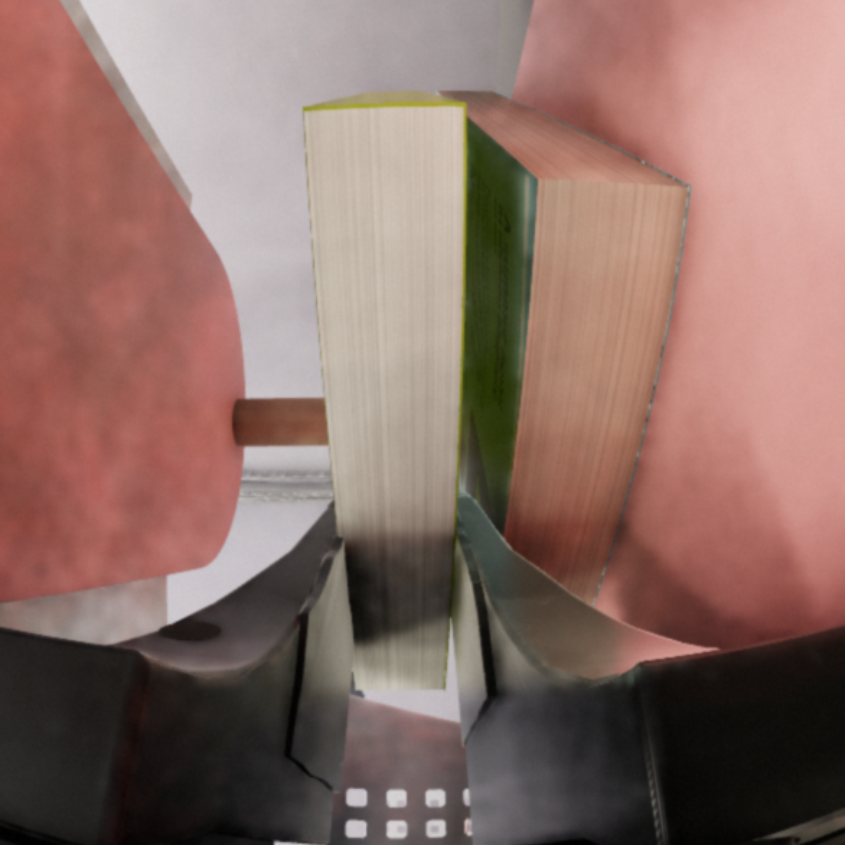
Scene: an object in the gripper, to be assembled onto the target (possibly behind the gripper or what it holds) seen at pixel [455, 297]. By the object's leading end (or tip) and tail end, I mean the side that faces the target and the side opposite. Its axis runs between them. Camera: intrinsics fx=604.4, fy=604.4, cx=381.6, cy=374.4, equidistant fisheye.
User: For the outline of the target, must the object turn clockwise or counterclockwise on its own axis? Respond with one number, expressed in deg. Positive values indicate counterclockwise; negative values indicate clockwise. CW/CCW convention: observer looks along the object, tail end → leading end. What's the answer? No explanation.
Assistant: -3
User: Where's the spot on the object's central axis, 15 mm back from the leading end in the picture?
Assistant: (385, 298)
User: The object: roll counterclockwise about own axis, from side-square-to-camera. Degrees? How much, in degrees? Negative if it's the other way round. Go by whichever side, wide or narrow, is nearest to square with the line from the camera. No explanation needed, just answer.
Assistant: -20
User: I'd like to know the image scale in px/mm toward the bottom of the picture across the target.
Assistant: 3.0
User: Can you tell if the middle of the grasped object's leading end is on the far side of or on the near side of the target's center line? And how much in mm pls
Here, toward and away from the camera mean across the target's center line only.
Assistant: Hard to tell from this view: probably between 24.0 mm to the near side and 3.0 mm to the near side. I'd look again from closer, or from another side.
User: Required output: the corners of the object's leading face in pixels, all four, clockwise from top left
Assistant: (418, 90), (466, 102), (445, 691), (422, 349)
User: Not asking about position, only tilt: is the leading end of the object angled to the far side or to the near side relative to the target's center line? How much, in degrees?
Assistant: 1 degree to the near side
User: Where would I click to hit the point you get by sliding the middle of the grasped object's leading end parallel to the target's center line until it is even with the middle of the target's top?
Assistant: (458, 296)
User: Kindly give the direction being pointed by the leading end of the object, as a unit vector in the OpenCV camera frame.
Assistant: [1.00, -0.02, -0.04]
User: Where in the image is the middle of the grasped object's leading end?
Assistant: (432, 297)
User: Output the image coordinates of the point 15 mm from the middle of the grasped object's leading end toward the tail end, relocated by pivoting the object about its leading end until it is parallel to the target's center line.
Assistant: (385, 298)
